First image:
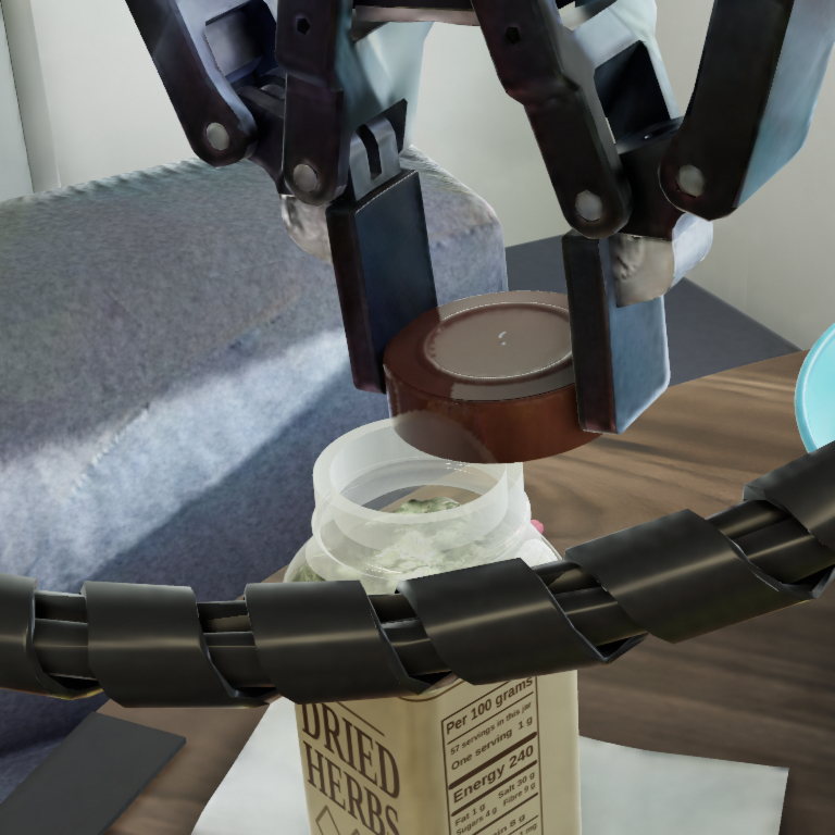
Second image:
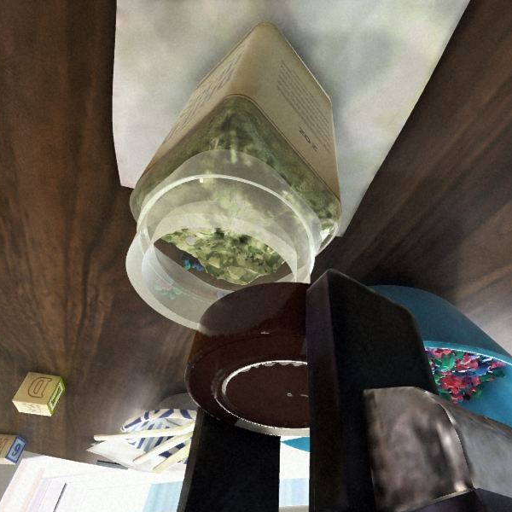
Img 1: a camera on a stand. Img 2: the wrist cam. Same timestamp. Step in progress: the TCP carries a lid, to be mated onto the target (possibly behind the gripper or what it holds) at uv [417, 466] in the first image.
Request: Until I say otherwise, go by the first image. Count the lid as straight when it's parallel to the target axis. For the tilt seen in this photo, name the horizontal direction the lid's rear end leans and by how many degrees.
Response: Left, 3°

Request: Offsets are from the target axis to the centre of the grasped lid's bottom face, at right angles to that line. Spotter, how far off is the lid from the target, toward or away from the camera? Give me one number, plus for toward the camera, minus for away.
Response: -15 mm

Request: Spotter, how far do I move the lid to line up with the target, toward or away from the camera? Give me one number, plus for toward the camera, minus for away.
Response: +15 mm

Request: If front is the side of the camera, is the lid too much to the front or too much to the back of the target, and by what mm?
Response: Too much to the back, 15 mm.

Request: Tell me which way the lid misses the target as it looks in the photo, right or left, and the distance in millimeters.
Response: Right, 17 millimeters

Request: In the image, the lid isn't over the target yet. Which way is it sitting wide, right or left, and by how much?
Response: Right, 17 mm

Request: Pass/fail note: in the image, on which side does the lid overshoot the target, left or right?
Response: Right
